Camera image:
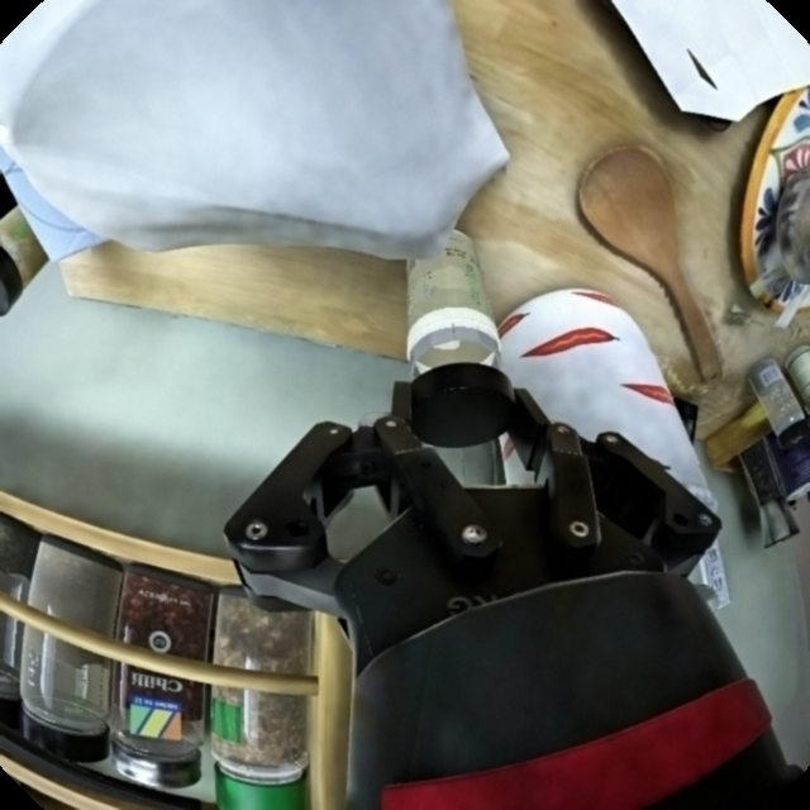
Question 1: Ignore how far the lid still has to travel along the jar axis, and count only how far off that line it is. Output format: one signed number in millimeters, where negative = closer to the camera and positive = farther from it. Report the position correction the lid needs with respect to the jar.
-2

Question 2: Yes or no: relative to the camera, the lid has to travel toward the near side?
Yes

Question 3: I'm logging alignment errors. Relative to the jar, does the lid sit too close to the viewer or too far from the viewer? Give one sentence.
It sits too far from the viewer.
